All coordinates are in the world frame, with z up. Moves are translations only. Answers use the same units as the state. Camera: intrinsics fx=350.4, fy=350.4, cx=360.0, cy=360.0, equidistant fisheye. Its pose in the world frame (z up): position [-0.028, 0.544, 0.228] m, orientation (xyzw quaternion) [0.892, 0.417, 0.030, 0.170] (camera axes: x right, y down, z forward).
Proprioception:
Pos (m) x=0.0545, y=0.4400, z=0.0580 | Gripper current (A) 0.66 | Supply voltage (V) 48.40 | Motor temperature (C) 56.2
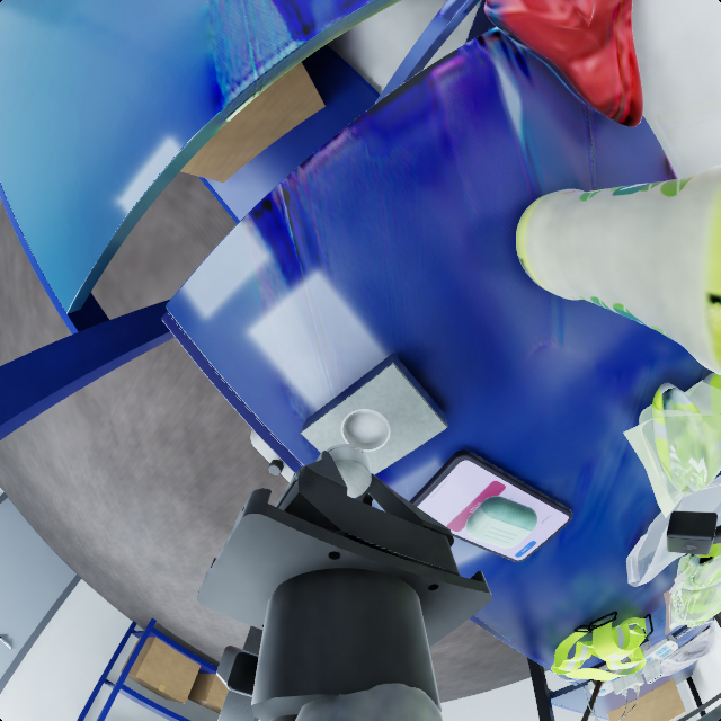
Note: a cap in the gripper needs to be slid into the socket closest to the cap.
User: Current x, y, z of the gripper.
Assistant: x=0.0545, y=0.4400, z=0.0580
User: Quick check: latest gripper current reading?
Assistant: 0.66 A
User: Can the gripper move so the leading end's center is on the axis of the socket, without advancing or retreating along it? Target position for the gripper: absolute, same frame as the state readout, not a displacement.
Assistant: x=0.0572, y=0.4507, z=0.0580
